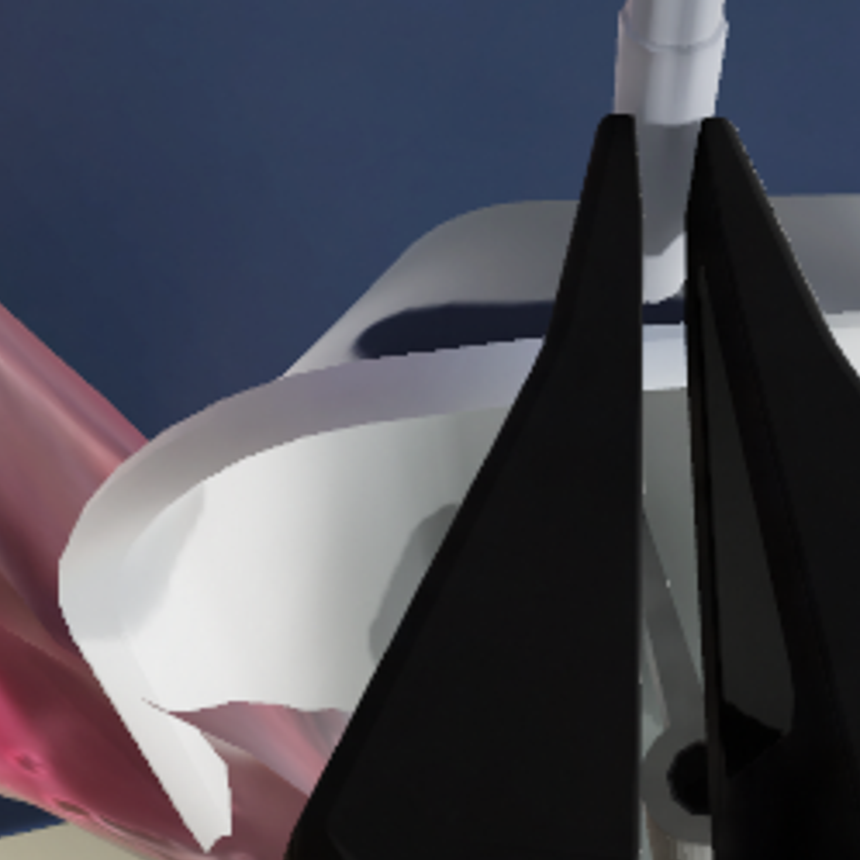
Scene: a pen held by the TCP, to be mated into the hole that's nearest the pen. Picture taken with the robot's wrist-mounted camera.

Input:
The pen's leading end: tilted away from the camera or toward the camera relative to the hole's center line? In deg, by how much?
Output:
Away, 14 degrees
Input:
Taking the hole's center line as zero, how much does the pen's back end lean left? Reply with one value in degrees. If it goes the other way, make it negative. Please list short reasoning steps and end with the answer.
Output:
Leading end at (645, 276)
30 mm back along its center line: (663, 104)
If it were straight, that would be at (618, 65)
The difference has a component of 39.3 px right
At about 9.39 px/mm, that's 39.3 / 9.39 = 4.2 mm
Its back end leans asin(4.2 / 30) = 8° that way, so its leading end points left
Answer: -8
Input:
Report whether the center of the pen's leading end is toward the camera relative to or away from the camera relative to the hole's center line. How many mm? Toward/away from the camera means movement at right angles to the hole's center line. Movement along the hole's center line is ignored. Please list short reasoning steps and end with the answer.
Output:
Leading end at (645, 276), hole at (706, 777)
Gap along the axis ≈ 109.2 mm
Pushed straight in, it lands at (706, 763)
Its miss has a component of 13.7 px away from the camera
Scale that way ≈ 5.66 px/mm
Offset = 13.7 / 5.66 = 2.4 mm
Answer: Away, 2.4 mm
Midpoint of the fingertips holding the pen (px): (660, 144)
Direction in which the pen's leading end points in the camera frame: [-0.06, 0.66, 0.75]
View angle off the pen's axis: 37 degrees
